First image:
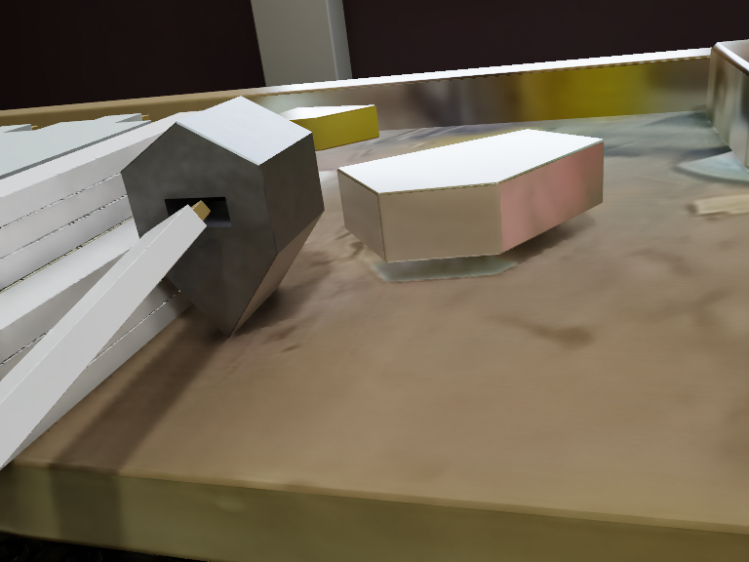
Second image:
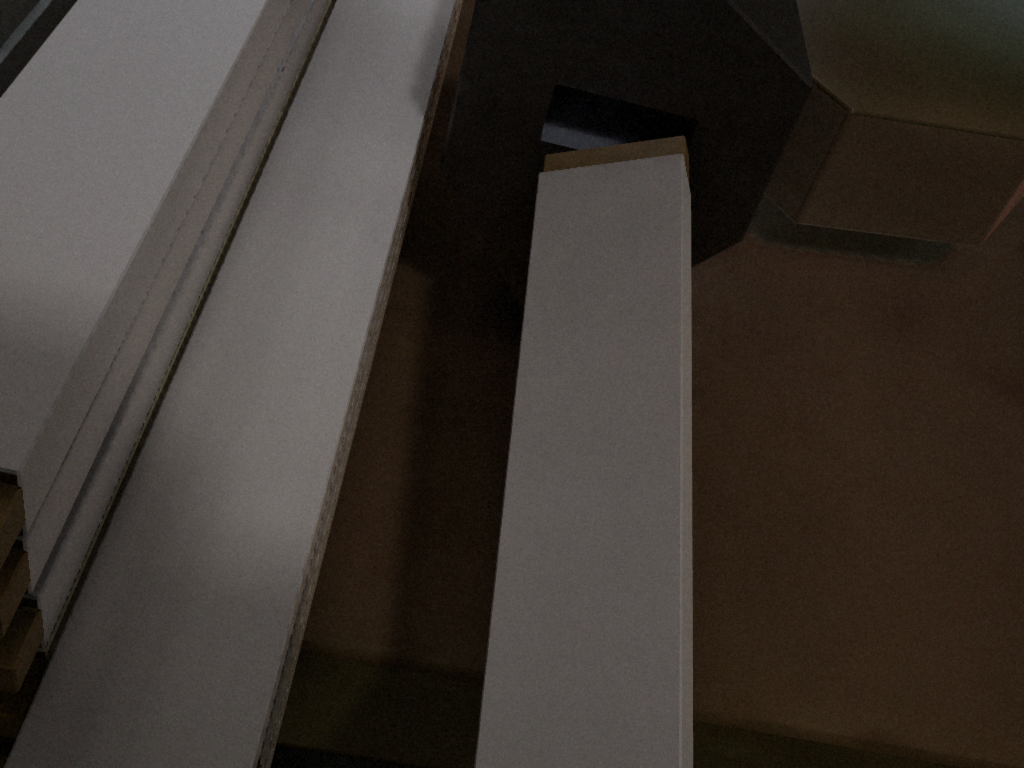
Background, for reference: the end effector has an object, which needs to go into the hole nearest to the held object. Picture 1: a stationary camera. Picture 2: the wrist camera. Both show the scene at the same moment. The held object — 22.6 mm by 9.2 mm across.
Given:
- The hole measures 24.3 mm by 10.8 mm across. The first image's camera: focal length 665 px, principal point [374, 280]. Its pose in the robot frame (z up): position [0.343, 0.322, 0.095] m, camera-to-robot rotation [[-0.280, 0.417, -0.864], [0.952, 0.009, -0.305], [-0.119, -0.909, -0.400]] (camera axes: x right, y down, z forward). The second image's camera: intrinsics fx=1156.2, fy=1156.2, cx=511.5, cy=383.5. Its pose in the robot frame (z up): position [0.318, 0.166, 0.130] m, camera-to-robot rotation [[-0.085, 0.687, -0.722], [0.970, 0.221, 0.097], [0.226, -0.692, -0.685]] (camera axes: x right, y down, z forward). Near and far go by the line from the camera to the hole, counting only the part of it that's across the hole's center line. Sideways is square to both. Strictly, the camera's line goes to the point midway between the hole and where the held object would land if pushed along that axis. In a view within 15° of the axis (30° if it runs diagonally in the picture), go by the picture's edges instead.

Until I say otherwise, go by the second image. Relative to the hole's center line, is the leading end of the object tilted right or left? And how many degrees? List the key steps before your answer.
Leading end at [616, 155]
50 mm back along its center line: [603, 409]
If it were straight, that would be at [609, 366]
The difference has a component of 4.3 px left
At about 7.61 px/mm, that's 4.3 / 7.61 = 0.6 mm
Its tail end leans asin(0.6 / 50) = 1° that way, so its leading end points right
Answer: 1° right
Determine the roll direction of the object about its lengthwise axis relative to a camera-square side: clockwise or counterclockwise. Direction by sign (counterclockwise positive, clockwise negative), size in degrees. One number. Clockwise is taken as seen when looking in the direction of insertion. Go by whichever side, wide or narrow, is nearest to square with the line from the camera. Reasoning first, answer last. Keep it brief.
Across its leading end, its midline runs from [548, 164] to [687, 145]
Square to the camera, that would run from [546, 152] to [687, 157]
So it's rolled about 13° counterclockwise
Answer: 13
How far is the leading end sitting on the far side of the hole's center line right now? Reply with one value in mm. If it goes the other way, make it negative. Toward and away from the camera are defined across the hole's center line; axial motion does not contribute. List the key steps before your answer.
The second image: leading end at [616, 155], hole at [618, 130]
The first image: leading end at [184, 220], hole at [197, 212]
Let g be the gap along the axis, d the offset away from the second image's camera, and s the offset to the right in the second image
s ≈ -0.2 mm
In the second image it looks 3.9 mm out along the axis: 0.52 g + 0.86 d = 3.9
In the first image it looks -0.4 mm across the axis (down is positive): 0.98 d + 0.19 s = -0.4
Solving: g = 8.1 mm, d = -0.4 mm
Answer: -0.4
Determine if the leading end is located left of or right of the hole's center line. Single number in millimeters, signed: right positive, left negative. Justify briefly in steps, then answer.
Leading end at [616, 155], hole at [618, 130]
Gap along the axis ≈ 8.2 mm
Pushed straight in, it lands at [617, 128]
Its miss has a component of 1.0 px left
Scale that way ≈ 6.07 px/mm
Offset = 1.0 / 6.07 = 0.2 mm
Answer: -0.2
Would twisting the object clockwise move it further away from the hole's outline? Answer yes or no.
No
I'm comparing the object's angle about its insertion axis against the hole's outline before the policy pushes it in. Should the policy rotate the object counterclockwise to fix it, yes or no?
No.
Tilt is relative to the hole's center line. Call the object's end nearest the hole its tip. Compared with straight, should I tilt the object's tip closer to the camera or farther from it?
Farther from the camera.
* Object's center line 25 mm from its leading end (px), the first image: [148, 259]
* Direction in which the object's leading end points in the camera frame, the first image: [0.22, -0.56, 0.79]
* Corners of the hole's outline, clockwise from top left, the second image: [555, 83], [699, 120], [678, 174], [539, 140]
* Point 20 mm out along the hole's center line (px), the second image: [616, 199]
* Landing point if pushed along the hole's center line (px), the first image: [196, 212]
